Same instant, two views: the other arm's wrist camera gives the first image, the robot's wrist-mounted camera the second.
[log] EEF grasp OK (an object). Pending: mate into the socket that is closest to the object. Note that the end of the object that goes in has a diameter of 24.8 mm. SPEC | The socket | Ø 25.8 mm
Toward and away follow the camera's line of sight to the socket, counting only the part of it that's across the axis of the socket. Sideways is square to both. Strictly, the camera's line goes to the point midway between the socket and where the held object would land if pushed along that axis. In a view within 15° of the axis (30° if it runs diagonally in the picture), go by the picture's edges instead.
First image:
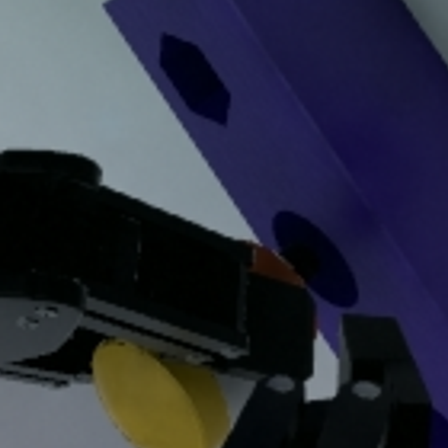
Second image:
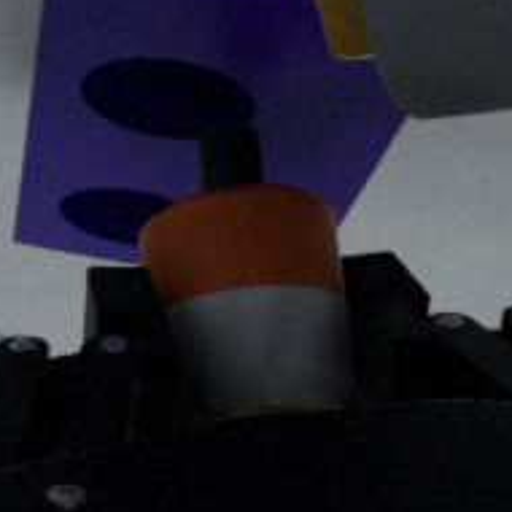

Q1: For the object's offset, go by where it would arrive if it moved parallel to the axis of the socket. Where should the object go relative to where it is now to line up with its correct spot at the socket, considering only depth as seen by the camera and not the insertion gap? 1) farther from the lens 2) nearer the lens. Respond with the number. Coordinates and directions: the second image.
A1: 1
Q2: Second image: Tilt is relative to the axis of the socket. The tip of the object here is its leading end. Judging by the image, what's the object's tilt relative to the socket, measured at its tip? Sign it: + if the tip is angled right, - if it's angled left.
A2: -13°
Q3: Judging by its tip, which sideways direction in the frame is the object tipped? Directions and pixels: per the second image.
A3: Left
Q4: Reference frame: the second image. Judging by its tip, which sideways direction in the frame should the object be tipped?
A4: Right
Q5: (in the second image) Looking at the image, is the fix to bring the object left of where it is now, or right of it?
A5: The fix is to bring it left.
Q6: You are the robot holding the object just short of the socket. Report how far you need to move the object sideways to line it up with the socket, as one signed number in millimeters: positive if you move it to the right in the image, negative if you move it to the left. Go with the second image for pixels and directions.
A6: -9.3 mm
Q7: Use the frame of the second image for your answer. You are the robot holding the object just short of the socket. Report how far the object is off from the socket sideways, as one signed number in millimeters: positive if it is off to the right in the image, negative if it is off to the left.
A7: +9.3 mm
